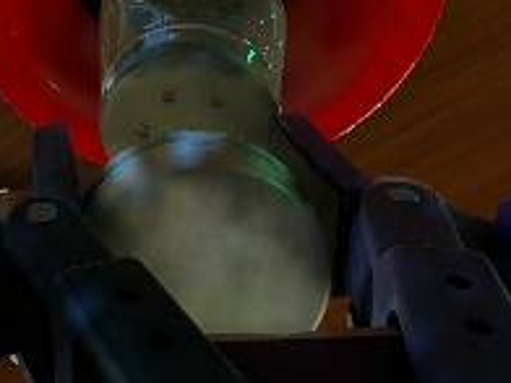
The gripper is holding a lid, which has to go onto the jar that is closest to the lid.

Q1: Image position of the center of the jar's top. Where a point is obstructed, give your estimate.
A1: [189, 134]
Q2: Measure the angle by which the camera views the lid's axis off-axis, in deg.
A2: 35
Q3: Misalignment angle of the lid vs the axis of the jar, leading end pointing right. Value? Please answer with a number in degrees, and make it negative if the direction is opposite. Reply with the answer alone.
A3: -10
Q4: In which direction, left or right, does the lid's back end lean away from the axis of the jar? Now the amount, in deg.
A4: 10° right
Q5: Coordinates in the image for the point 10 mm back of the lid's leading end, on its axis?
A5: [207, 275]
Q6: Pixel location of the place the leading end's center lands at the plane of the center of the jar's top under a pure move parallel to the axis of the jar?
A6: [188, 135]
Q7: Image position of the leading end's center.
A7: [194, 244]
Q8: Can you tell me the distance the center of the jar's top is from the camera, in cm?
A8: 18.0 cm
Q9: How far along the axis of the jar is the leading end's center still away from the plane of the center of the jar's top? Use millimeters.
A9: 36.0 mm
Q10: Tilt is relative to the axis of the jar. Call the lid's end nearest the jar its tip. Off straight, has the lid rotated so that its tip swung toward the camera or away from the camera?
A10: Away from the camera
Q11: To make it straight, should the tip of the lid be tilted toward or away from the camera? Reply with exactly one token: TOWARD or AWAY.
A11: TOWARD
